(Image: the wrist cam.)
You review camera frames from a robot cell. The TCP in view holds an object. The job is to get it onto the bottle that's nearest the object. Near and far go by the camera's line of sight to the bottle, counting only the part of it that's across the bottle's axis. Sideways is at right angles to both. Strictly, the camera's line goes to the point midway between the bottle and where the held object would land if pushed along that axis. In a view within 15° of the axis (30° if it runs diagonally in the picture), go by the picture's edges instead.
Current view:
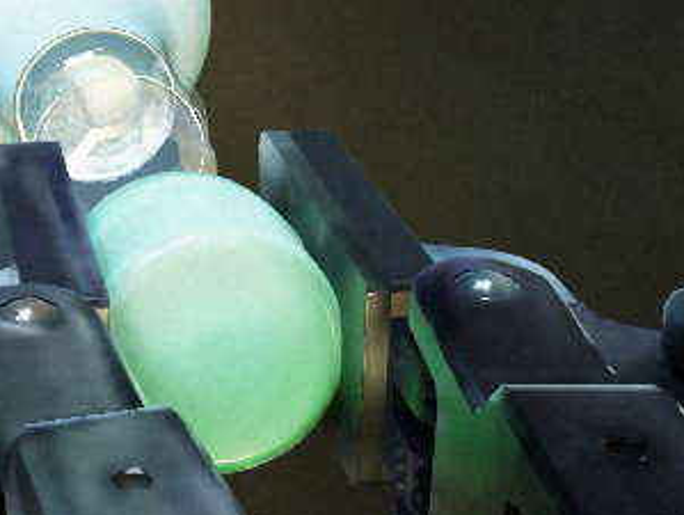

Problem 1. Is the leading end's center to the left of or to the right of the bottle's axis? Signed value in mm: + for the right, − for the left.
0.2
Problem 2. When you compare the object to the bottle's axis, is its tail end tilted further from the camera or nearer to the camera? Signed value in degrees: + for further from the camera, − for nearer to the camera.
-9
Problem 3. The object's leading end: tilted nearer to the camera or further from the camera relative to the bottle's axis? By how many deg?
9° further
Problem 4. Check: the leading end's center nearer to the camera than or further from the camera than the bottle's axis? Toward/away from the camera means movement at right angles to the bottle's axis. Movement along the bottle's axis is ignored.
further
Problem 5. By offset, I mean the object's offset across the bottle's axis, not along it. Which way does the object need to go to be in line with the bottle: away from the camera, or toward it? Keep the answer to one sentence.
It needs to go toward the camera.
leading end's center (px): (177, 288)
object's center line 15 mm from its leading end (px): (206, 336)
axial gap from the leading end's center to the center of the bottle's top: 19.5 mm
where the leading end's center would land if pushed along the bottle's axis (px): (143, 212)
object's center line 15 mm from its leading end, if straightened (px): (209, 360)
